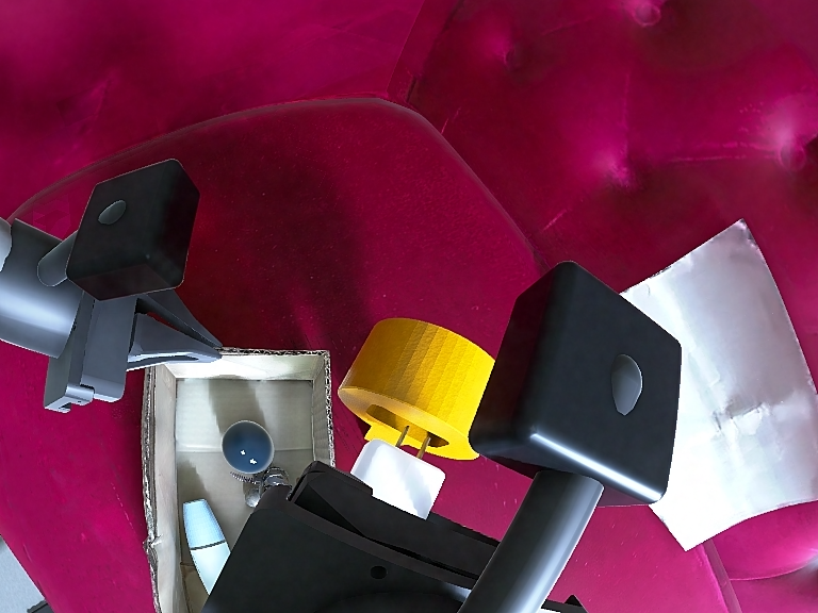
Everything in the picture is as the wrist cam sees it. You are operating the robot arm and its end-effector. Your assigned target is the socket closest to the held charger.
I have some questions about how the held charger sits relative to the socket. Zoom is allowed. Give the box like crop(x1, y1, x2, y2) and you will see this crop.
crop(340, 330, 560, 550)
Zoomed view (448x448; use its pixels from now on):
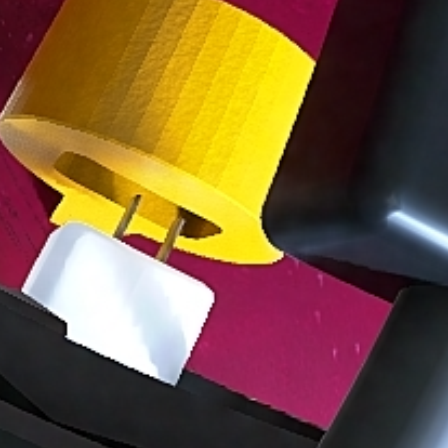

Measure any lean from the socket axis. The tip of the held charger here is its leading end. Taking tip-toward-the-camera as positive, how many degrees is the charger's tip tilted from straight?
-3 degrees

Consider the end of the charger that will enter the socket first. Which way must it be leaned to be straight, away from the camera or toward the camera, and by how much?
Toward the camera, 3°

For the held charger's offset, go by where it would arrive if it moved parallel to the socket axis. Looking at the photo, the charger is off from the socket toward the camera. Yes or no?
Yes

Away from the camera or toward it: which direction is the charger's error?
Toward the camera.

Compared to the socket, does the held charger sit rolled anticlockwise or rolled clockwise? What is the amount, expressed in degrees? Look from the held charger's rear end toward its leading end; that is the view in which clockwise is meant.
1 degree clockwise

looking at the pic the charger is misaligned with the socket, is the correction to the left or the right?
to the left

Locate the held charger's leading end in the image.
(158, 208)

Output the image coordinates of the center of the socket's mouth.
(134, 199)

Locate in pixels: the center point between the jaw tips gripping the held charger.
(86, 351)

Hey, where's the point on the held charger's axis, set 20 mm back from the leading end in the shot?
(125, 277)

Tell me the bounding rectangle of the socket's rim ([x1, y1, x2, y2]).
[48, 147, 231, 241]

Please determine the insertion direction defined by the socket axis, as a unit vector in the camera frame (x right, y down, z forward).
[0.41, -0.77, 0.49]

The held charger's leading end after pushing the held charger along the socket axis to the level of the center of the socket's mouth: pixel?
(160, 202)

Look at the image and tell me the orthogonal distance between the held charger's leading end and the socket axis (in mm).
10.4
